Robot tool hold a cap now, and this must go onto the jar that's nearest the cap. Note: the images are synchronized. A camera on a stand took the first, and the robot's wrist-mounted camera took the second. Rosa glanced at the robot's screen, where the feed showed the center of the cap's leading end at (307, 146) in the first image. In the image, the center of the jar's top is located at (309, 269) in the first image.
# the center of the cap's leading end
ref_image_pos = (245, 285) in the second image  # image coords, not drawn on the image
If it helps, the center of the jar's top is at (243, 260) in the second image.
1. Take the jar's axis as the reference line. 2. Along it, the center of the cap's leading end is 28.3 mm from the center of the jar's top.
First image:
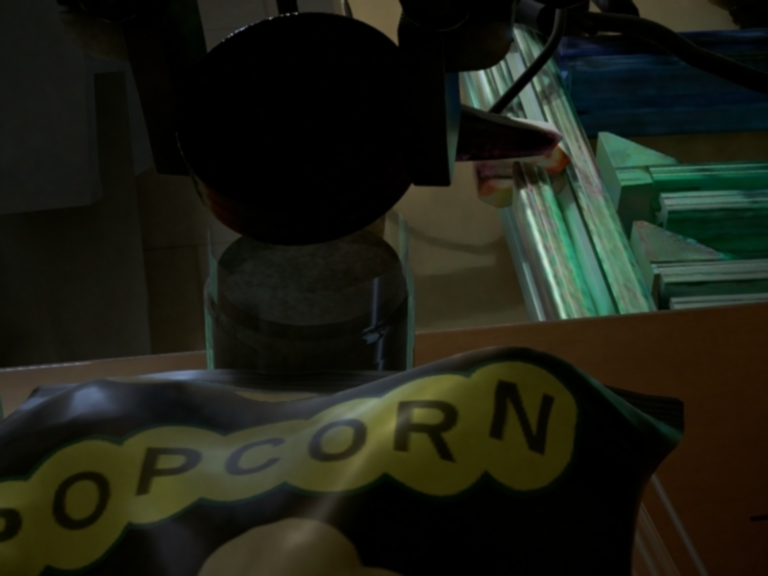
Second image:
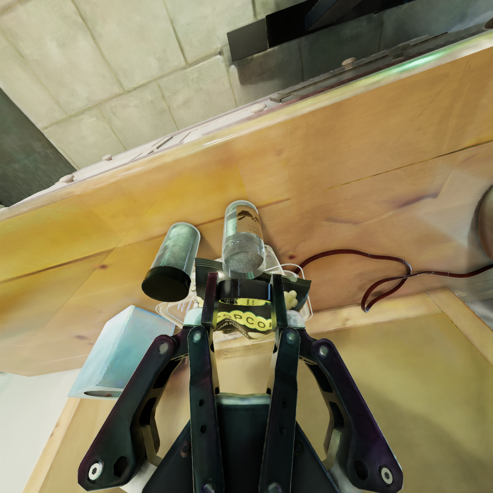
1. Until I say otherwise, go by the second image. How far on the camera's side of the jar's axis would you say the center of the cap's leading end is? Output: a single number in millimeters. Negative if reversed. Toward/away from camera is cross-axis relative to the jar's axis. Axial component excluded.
-1
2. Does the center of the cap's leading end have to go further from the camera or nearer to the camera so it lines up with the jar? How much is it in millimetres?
nearer, 1 mm
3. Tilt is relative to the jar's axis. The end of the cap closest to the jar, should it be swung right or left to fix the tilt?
It should be swung left.
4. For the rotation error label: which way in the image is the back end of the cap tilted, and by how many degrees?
Left, 6.0°
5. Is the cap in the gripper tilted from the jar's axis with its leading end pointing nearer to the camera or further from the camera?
nearer
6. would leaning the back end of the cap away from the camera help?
no
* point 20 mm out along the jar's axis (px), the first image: (307, 183)
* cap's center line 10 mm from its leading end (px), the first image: (297, 113)
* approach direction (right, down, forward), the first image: [-0.01, 0.81, 0.58]
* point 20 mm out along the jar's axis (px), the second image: (244, 277)
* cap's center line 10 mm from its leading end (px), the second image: (245, 298)
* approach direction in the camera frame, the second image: [-0.05, -0.67, 0.74]
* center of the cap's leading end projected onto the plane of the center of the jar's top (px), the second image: (244, 260)
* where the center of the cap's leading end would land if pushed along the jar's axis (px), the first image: (309, 271)
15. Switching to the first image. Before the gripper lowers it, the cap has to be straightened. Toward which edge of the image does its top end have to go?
Right
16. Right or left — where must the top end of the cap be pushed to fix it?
It must be pushed to the right.
